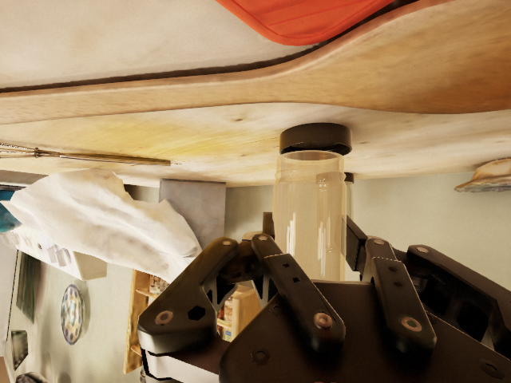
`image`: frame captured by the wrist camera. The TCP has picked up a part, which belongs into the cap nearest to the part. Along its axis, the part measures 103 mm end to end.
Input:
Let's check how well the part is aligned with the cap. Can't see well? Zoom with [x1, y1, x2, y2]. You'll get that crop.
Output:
[210, 110, 390, 290]
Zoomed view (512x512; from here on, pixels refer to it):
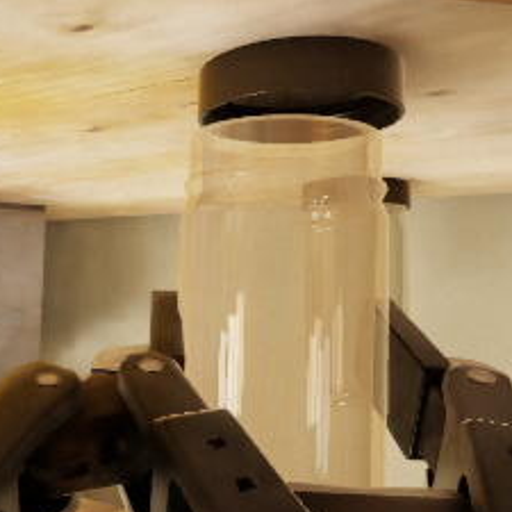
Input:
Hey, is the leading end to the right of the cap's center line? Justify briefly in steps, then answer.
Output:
Leading end at [283, 140], cap at [297, 120]
Gap along the axis ≈ 5.9 mm
Pushed straight in, it lands at [283, 116]
Its miss has a component of 13.9 px left
Scale that way ≈ 4.2 px/mm
Offset = 13.9 / 4.2 = 3.3 mm
Answer: No
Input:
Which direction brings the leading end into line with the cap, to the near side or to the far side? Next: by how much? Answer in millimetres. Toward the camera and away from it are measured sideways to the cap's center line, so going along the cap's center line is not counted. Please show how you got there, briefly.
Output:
Leading end at [283, 140], cap at [297, 120]
Gap along the axis ≈ 5.9 mm
Pushed straight in, it lands at [283, 116]
Its miss has a component of 5.0 px to the near side
Scale that way ≈ 1.1 px/mm
Offset = 5.0 / 1.1 = 4.5 mm
Answer: 4.5 mm to the far side
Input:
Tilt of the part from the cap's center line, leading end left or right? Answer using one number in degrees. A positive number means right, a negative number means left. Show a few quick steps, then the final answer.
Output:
Leading end at [283, 140]
50 mm back along its center line: [277, 349]
If it were straight, that would be at [283, 349]
The difference has a component of 5.4 px left
At about 4.38 px/mm, that's 5.4 / 4.38 = 1.2 mm
Its back end leans asin(1.2 / 50) = 1° that way, so its leading end points right
Answer: 1
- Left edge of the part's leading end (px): [191, 141]
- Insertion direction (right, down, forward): [0.02, -1.00, 0.10]
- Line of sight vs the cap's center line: 75 degrees
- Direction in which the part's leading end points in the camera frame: [0.05, -0.99, 0.09]
